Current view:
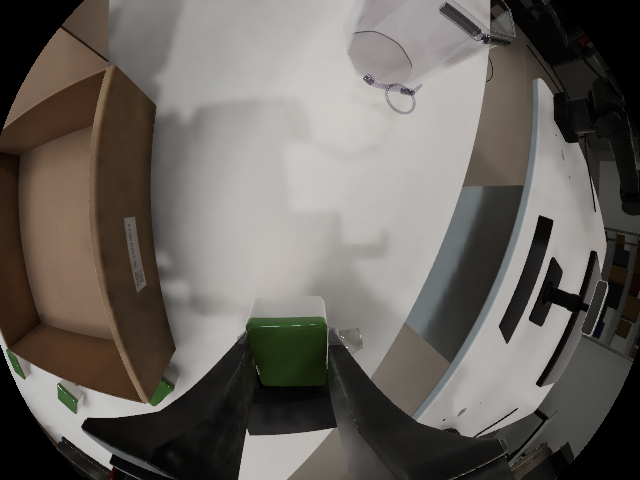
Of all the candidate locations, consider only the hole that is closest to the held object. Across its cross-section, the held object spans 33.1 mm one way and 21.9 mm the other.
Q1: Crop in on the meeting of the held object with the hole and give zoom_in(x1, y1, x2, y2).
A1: zoom_in(220, 270, 390, 440)
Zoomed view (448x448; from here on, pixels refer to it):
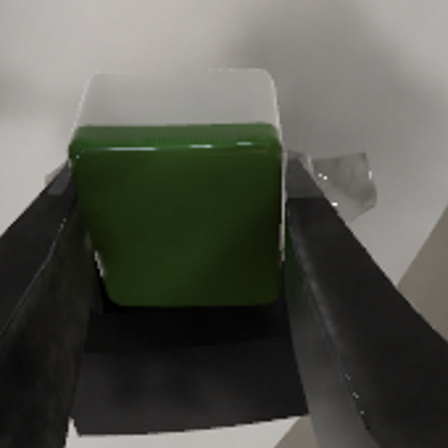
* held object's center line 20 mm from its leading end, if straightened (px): (189, 191)
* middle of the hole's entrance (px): (168, 274)
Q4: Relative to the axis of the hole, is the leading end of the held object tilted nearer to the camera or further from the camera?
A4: further
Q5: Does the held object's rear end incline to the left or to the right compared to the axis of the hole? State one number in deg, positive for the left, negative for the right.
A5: +2
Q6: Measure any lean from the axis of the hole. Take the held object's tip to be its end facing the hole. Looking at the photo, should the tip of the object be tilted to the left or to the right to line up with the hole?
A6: To the left.
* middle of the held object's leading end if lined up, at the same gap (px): (166, 250)
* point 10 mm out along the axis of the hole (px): (165, 240)
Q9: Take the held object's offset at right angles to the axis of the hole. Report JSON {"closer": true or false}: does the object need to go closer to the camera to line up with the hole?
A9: {"closer": false}
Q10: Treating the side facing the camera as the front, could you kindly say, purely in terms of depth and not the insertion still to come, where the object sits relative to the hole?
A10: In front of it
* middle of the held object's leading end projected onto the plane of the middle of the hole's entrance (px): (197, 292)
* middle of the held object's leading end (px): (195, 268)
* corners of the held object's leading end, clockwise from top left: (122, 230), (270, 227), (278, 307), (111, 309)
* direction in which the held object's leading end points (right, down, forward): [0.01, 0.94, 0.35]
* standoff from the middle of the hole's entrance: 7.1 mm
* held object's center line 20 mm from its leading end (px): (186, 204)
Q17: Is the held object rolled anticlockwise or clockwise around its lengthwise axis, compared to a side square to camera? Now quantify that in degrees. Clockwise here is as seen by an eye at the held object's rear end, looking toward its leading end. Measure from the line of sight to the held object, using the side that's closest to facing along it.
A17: 7° clockwise
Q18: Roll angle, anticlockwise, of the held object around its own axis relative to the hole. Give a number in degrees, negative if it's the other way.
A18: -8
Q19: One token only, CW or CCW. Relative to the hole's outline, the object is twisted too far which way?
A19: CW
